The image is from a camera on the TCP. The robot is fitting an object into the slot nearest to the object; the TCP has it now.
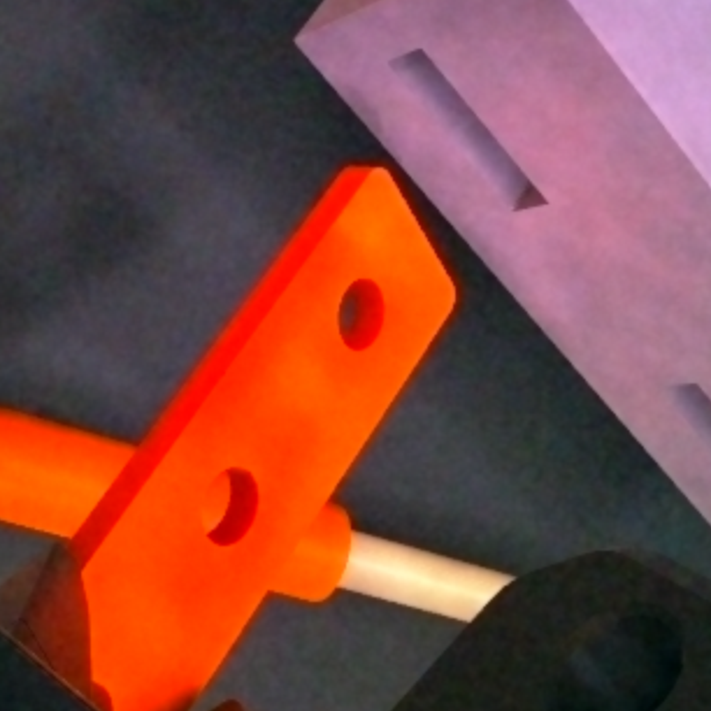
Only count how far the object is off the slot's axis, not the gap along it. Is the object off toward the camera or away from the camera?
away from the camera

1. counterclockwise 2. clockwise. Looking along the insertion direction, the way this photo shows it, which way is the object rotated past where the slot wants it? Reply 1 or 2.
2

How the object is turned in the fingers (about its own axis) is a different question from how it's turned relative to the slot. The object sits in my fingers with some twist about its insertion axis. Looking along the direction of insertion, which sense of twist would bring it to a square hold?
Counterclockwise

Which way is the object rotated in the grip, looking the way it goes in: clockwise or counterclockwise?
clockwise

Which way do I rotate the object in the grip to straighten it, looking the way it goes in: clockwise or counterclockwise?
counterclockwise
